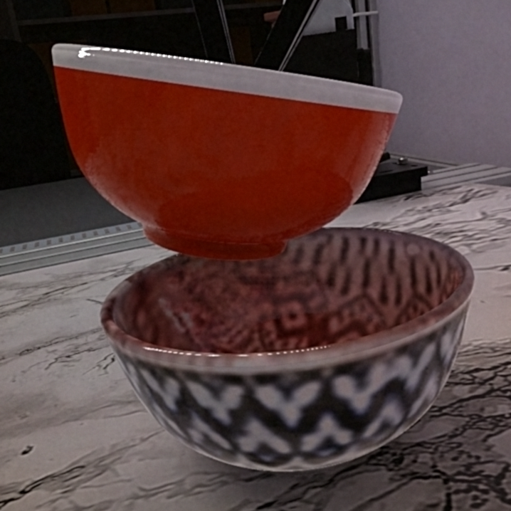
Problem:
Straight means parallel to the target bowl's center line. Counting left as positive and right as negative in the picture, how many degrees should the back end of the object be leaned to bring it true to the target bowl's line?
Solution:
14°

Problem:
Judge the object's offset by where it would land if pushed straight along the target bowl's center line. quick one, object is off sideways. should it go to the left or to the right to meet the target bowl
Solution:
to the right

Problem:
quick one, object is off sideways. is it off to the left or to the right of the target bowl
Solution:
to the left

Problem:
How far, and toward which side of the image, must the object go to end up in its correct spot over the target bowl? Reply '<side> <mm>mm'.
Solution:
right 22.1mm

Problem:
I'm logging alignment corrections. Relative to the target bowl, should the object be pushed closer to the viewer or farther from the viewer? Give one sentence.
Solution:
It should be pushed closer to the viewer.

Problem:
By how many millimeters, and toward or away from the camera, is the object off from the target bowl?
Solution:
30.4 mm away from the camera.

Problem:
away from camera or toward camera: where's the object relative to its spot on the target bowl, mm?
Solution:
away from camera, 30.4 mm
